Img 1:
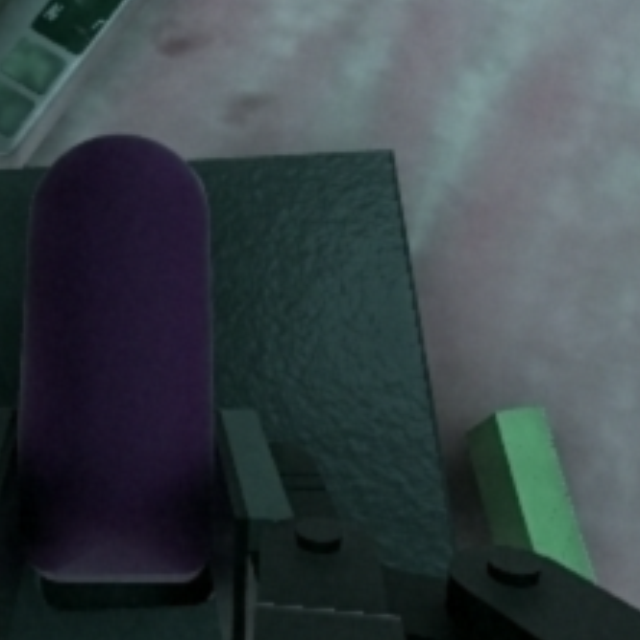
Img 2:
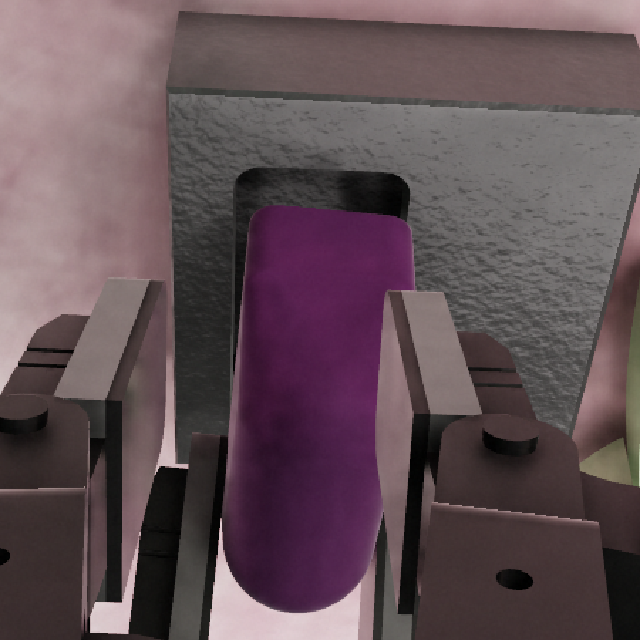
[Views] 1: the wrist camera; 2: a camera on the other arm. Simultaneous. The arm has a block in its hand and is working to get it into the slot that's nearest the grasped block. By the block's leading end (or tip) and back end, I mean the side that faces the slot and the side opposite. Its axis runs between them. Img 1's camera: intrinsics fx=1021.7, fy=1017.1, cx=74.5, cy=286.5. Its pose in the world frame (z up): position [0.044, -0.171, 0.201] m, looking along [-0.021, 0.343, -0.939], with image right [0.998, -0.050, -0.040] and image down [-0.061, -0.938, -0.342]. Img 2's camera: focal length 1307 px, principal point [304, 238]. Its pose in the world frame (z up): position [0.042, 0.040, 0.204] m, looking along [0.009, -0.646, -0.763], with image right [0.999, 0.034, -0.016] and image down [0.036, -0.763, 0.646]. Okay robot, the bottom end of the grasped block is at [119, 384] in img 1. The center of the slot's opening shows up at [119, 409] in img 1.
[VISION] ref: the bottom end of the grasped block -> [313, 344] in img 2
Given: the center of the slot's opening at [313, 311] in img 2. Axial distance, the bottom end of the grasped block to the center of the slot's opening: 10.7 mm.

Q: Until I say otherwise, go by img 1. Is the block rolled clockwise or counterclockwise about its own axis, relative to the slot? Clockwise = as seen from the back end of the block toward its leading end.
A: clockwise
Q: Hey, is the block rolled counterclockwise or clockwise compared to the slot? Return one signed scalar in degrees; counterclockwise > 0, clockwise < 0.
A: -3
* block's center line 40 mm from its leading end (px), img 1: [116, 305]
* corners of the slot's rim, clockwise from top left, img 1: [28, 238], [192, 230], [223, 604], [36, 612]
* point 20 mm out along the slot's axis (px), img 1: [119, 380]
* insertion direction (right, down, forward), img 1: [0.04, 0.34, 0.94]
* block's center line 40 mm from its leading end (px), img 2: [308, 522]
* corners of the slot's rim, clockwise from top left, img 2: [233, 165], [413, 173], [380, 433], [229, 427]
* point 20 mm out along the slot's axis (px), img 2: [312, 389]
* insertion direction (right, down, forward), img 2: [0.02, -0.65, 0.76]
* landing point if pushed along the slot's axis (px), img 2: [314, 304]
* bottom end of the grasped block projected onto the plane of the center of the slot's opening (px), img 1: [119, 399]
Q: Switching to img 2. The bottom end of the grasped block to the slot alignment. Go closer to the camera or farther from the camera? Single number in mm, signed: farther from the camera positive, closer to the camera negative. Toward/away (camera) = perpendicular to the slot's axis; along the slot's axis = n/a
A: 2
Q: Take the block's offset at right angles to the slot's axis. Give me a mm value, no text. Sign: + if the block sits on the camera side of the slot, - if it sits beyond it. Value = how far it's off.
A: 2
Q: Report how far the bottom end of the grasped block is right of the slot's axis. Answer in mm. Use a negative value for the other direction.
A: 0
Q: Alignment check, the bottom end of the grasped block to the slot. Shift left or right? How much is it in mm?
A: 0 mm
